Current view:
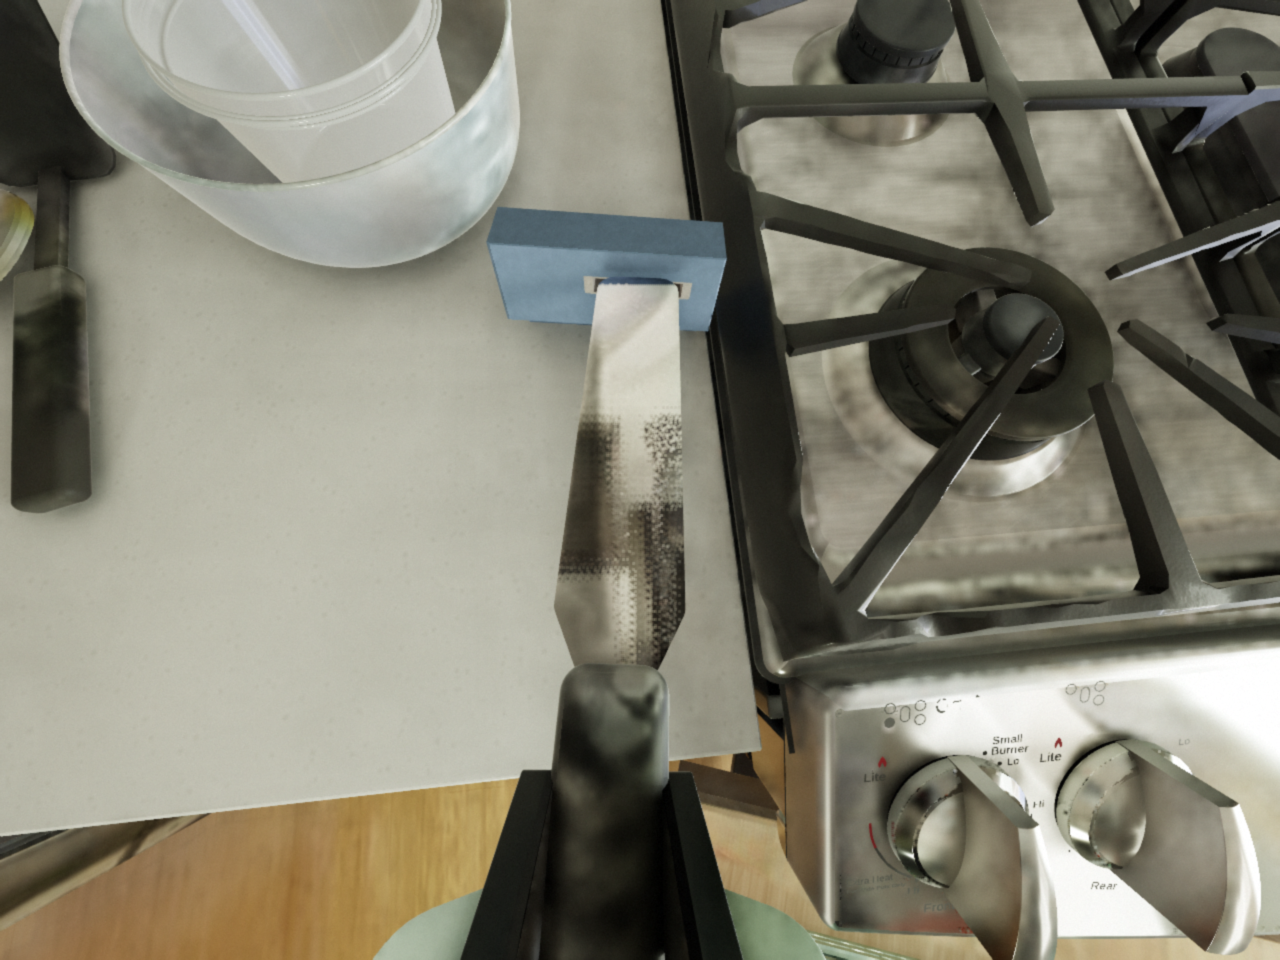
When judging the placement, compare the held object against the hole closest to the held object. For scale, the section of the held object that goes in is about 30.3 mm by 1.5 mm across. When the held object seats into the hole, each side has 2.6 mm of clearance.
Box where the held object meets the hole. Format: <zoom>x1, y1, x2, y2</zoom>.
<zoom>450, 180, 820, 550</zoom>
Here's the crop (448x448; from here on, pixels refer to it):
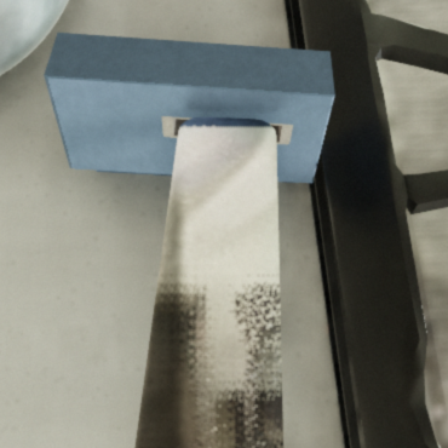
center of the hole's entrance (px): (227, 131)
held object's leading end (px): (228, 119)
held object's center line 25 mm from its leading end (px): (225, 177)
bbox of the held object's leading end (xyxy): [189, 116, 267, 122]
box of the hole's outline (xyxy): [172, 118, 282, 143]
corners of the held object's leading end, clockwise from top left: (189, 116), (267, 119), (266, 122), (189, 119)
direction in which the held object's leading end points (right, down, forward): [0.04, -0.89, 0.45]
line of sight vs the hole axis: 38 degrees

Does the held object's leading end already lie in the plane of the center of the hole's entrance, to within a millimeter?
no
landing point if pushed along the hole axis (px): (228, 111)

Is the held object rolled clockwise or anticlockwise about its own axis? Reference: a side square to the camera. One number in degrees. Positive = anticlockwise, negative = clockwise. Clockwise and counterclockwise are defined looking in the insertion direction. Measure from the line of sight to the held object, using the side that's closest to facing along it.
2

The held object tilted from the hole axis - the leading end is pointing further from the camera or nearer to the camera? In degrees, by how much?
1 degree nearer

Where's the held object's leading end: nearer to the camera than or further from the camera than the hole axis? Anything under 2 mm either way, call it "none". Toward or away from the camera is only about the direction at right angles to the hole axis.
nearer

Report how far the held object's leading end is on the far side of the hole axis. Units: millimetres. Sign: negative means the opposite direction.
-7.5
